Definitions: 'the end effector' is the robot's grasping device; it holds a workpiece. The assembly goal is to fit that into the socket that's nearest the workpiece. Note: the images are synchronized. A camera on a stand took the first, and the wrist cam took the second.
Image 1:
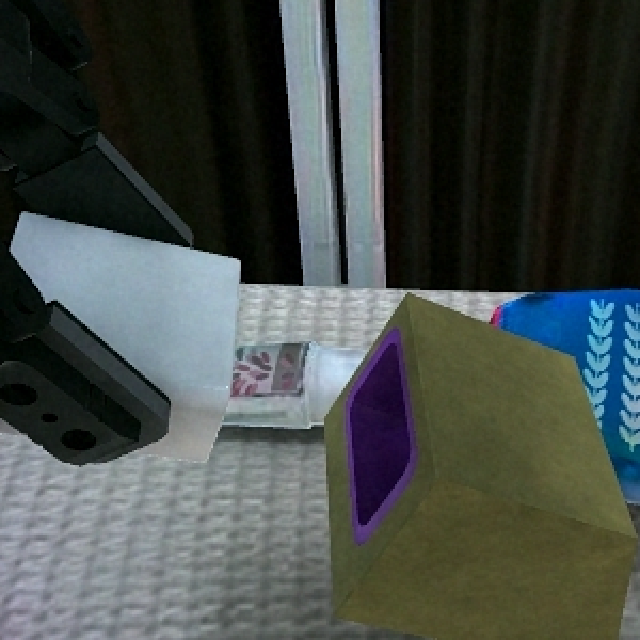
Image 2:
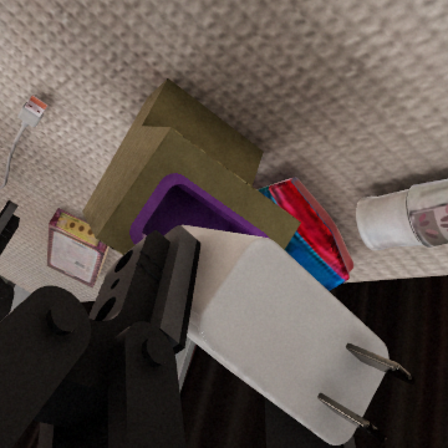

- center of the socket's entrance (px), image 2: (204, 239)
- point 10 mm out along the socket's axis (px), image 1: (344, 419)
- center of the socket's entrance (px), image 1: (377, 430)
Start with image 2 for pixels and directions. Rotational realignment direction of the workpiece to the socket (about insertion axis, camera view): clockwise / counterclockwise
counterclockwise
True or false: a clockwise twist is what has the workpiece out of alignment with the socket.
True
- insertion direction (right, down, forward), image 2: [-0.30, -0.05, 0.95]
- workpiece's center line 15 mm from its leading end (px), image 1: (157, 345)
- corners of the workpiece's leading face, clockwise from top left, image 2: (179, 217), (283, 308), (239, 378), (126, 287)
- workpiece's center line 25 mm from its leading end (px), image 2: (249, 317)
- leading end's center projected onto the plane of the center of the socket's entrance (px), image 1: (405, 417)
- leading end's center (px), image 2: (210, 299)
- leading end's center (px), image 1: (223, 357)
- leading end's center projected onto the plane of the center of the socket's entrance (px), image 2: (169, 257)
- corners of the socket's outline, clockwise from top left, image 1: (394, 335), (412, 461), (359, 535), (348, 403)
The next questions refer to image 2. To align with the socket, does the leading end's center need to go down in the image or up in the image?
up
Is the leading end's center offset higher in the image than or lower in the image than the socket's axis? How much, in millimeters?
6 mm lower
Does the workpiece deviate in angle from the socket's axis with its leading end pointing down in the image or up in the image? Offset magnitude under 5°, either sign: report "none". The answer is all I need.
down
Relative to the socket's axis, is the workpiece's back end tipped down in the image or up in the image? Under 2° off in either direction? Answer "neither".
up
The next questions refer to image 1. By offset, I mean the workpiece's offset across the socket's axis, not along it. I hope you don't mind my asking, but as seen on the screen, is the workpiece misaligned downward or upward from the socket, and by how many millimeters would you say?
Upward, 5 mm
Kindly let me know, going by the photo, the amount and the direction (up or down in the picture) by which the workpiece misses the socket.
Up, 5 mm
